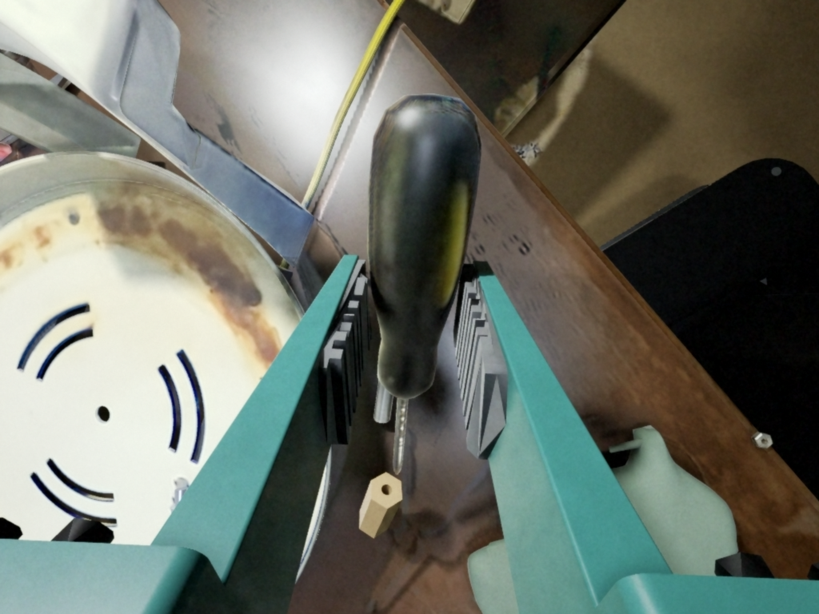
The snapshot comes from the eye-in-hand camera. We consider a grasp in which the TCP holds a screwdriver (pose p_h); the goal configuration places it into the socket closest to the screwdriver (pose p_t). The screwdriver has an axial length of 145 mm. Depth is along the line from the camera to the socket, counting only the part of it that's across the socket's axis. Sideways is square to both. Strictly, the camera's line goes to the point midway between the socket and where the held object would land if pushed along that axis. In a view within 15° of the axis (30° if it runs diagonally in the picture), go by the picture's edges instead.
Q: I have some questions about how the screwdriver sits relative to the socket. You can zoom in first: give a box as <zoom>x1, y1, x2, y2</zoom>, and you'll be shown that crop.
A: <zoom>360, 410, 460, 510</zoom>
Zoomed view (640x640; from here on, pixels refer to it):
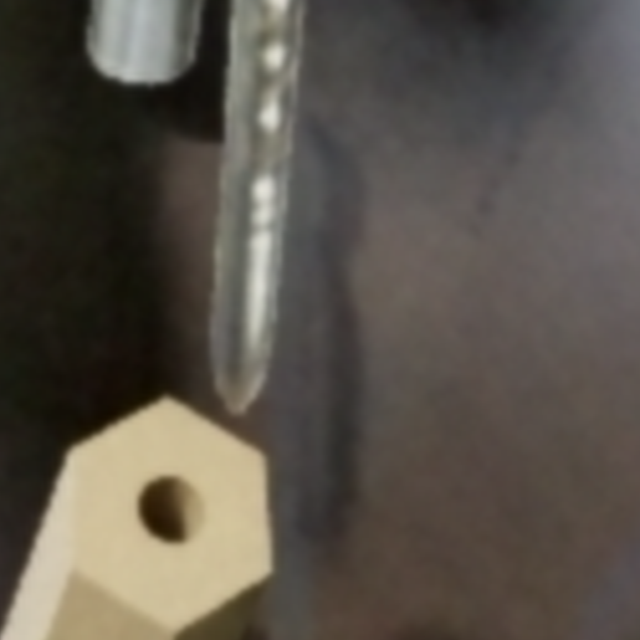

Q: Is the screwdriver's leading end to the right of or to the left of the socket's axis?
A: right

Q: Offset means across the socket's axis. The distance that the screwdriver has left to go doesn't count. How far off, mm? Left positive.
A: -1.2 mm

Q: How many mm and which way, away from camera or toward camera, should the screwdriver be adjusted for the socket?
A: 2.8 mm toward the camera.

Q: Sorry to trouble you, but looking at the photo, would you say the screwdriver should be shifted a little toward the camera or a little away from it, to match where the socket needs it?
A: toward

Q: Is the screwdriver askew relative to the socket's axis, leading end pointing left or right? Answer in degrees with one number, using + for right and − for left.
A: 10

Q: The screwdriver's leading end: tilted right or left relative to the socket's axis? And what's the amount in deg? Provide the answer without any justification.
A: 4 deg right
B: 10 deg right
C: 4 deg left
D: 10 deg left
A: B
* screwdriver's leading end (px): [235, 405]
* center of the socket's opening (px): [171, 509]
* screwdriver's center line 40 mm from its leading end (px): [276, 30]
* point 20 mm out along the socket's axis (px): [234, 364]
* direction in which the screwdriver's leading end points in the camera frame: [-0.08, 0.84, 0.54]
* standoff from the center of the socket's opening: 11.1 mm
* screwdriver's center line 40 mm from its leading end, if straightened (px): [387, 63]
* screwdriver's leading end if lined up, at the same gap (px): [205, 432]
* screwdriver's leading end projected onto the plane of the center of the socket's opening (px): [201, 482]
